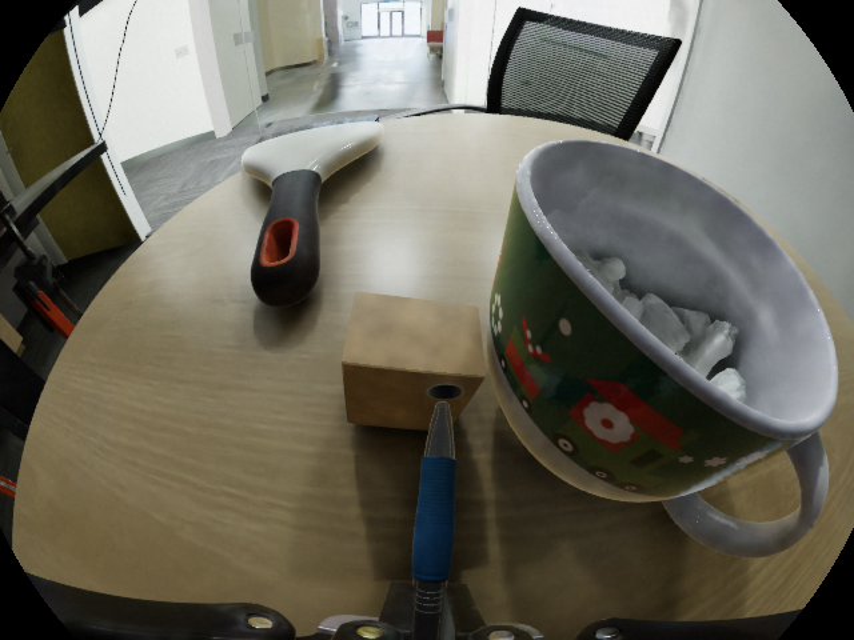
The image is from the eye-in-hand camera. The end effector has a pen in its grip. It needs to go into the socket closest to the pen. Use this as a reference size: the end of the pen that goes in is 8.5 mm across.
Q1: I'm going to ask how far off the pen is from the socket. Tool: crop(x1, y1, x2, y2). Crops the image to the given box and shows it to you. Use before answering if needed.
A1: crop(370, 360, 520, 510)
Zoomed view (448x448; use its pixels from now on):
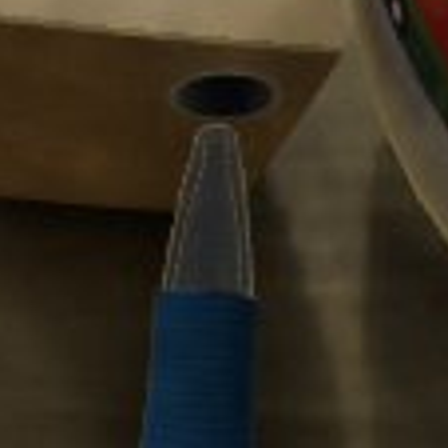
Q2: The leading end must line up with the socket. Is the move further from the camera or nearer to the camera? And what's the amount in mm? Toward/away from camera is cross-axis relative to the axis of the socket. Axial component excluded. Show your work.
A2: Leading end at (217, 128), socket at (225, 97)
Gap along the axis ≈ 1.7 mm
Pushed straight in, it lands at (217, 113)
Its miss has a component of 16.7 px further from the camera
Scale that way ≈ 4.27 px/mm
Offset = 16.7 / 4.27 = 3.9 mm
So: 3.9 mm nearer
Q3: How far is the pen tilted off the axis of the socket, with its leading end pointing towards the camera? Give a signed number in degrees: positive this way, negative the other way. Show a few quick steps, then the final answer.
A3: If it were straight, the pen would be seen about 66° from end-on
It's seen about 77° from end-on
Its tail end leans 77 - 66 = 11° further from the camera, so its leading end points nearer to the camera
So: +11
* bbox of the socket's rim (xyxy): [176, 74, 274, 117]
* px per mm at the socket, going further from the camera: 4.4
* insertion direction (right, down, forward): [0.01, -0.78, 0.63]
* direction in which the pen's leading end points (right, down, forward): [0.08, -0.88, 0.47]
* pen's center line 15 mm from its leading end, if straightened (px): (218, 270)
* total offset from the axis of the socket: 4.0 mm
